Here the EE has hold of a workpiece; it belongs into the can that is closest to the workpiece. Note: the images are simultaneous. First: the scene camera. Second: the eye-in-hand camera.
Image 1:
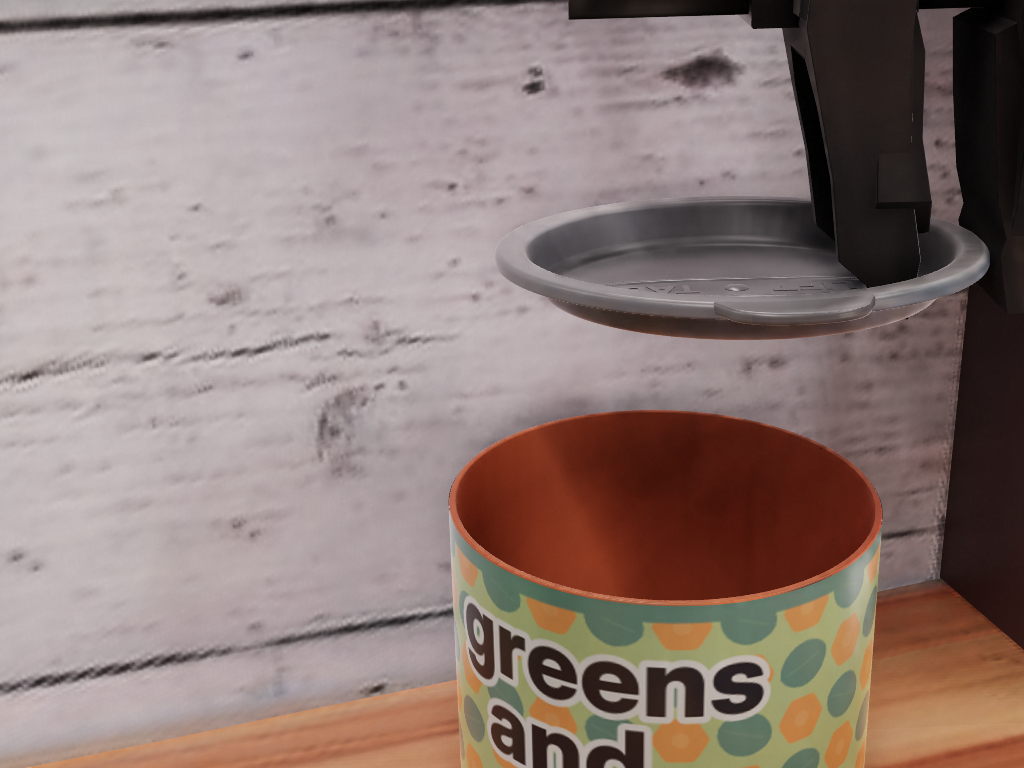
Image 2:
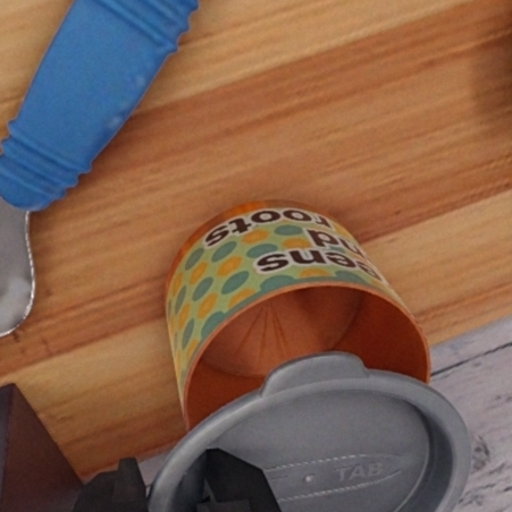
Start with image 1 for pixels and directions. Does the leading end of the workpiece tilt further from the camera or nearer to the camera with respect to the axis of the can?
nearer

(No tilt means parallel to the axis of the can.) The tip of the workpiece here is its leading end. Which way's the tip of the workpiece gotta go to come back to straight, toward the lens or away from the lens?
Away

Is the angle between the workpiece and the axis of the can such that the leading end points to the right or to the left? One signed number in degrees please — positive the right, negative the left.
1.4

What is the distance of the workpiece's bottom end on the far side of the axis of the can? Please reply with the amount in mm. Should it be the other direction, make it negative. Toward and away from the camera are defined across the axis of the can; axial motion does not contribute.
-3.4

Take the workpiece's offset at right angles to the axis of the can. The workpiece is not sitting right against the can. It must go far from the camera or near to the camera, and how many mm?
Far from the camera, by 3.4 mm.
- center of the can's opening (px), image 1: [663, 494]
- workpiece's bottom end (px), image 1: [736, 291]
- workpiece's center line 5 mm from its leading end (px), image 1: [737, 255]
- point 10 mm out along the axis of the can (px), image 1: [664, 432]
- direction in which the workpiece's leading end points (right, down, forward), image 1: [0.03, 0.95, 0.30]
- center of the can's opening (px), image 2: [311, 394]
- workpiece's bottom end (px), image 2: [309, 478]
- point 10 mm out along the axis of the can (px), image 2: [322, 419]
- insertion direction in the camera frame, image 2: [-0.27, -0.51, 0.82]
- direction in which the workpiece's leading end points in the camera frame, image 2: [-0.27, -0.58, 0.77]
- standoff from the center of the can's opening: 33.0 mm
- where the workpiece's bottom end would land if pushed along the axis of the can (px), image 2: [276, 383]
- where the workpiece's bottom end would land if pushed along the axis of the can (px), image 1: [727, 507]

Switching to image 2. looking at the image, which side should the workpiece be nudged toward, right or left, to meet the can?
right

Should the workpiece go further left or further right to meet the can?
right
